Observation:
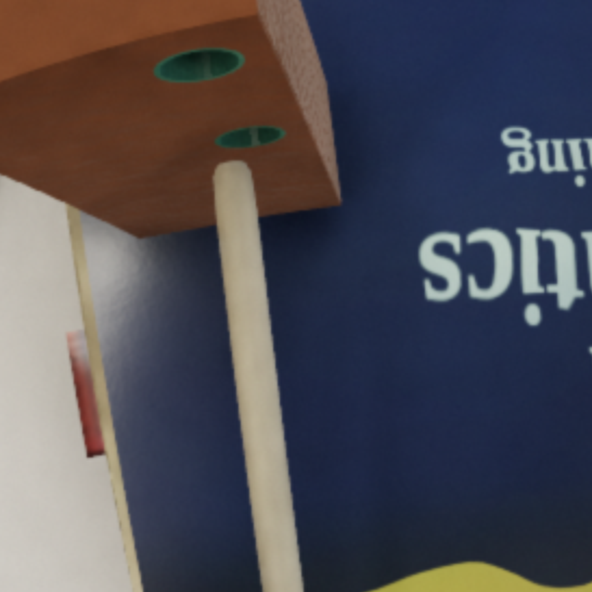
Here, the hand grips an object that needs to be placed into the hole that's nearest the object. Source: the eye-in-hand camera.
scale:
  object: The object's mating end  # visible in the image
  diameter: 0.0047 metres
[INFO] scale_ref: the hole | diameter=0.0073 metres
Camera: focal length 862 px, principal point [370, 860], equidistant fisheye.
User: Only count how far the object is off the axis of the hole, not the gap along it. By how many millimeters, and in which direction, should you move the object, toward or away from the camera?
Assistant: 2.5 mm away from the camera
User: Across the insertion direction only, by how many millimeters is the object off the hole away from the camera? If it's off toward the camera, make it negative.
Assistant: -2.5 mm
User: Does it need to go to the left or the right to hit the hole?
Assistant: right
